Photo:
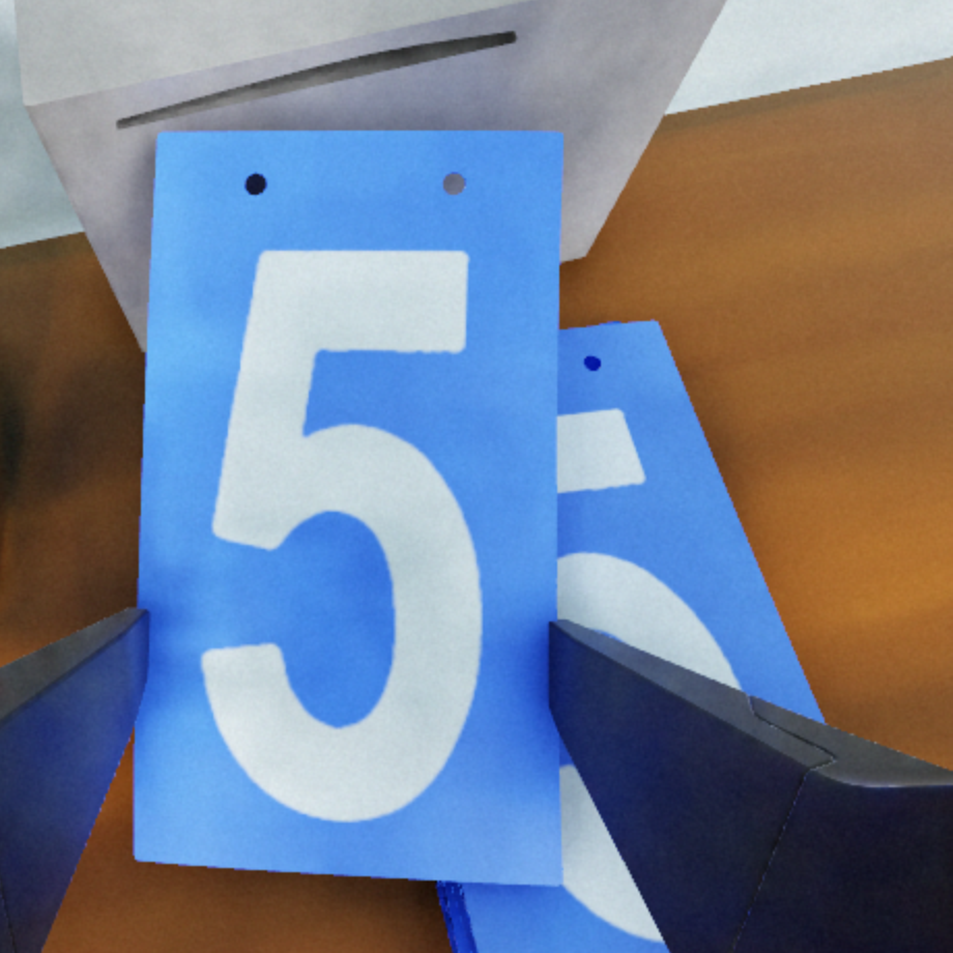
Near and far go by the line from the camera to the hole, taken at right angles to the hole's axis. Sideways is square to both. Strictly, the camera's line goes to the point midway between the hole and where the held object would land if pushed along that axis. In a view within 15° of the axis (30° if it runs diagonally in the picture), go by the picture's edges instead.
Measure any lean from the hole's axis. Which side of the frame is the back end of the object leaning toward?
Left

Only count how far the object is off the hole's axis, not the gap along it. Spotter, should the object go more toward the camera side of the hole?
Yes

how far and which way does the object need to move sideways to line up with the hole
3.6 mm left

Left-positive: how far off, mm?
-3.6 mm

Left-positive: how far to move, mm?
3.6 mm

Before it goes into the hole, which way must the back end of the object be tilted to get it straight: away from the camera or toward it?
The back end must be tilted 10° toward the camera.

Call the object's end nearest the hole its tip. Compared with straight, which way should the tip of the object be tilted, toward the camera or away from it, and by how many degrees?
Away from the camera, 10°
